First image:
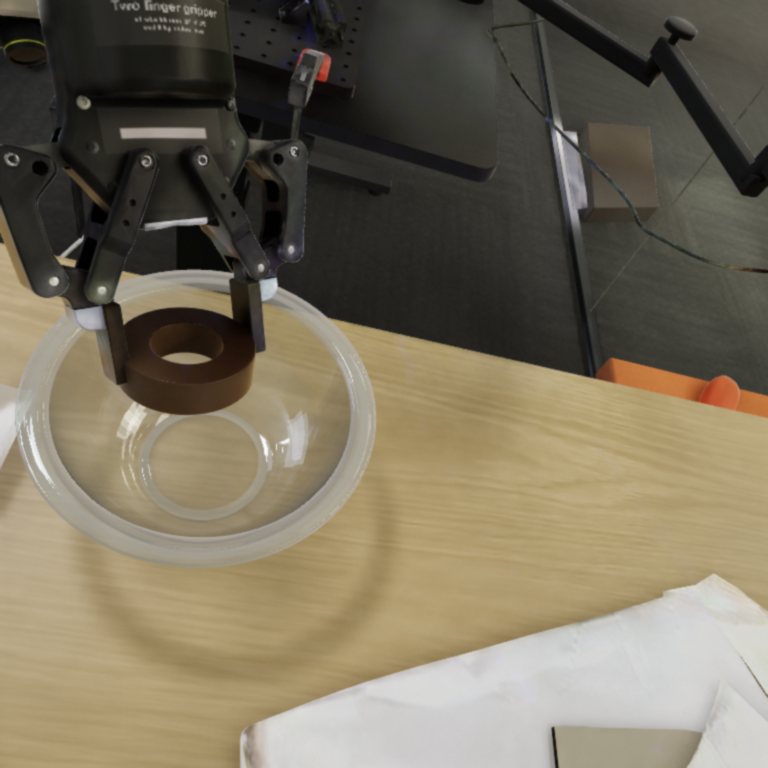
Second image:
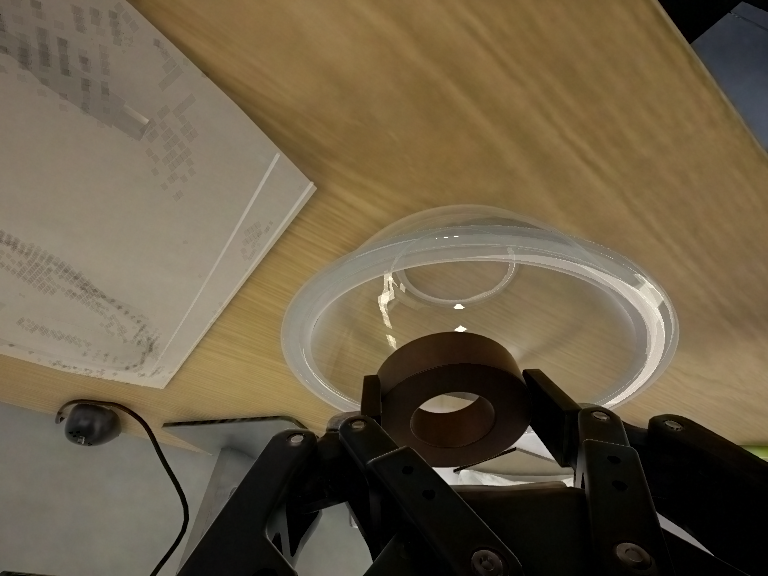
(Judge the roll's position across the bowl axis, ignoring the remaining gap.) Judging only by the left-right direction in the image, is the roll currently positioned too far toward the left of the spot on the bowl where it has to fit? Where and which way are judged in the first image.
Yes
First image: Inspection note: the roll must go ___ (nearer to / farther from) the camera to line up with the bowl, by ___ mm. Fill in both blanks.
Nearer to, 4.5 mm
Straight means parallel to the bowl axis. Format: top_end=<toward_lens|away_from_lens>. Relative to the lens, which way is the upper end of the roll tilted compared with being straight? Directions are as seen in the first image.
top_end=away_from_lens
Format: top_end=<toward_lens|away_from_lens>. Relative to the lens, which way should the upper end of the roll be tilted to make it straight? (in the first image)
top_end=toward_lens
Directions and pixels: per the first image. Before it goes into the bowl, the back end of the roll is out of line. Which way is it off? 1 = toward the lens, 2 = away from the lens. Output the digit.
2
